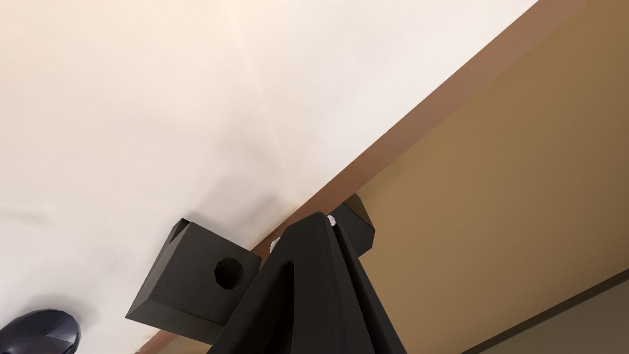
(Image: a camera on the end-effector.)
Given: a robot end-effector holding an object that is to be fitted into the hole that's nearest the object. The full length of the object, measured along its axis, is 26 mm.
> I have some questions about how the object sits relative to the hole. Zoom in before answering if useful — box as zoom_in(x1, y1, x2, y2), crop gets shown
zoom_in(190, 190, 310, 310)
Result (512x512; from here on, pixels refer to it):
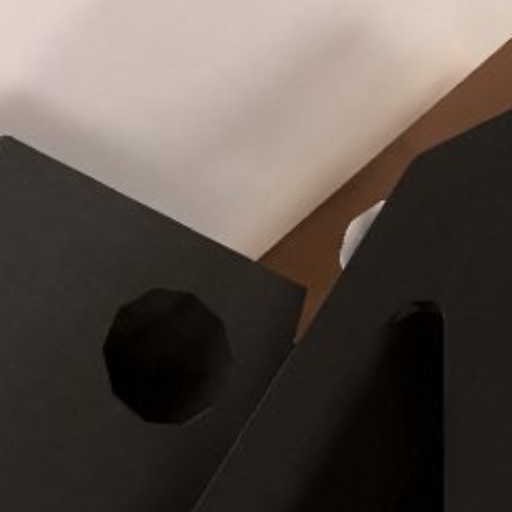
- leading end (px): (360, 263)
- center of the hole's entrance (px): (170, 354)
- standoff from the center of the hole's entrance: 16.1 mm
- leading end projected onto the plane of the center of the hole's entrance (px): (249, 333)
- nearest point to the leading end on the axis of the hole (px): (281, 282)
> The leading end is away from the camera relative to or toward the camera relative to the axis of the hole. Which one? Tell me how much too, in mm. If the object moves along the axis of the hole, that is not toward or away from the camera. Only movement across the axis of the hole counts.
away, 7.3 mm
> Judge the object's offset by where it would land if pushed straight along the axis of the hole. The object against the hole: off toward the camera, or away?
away
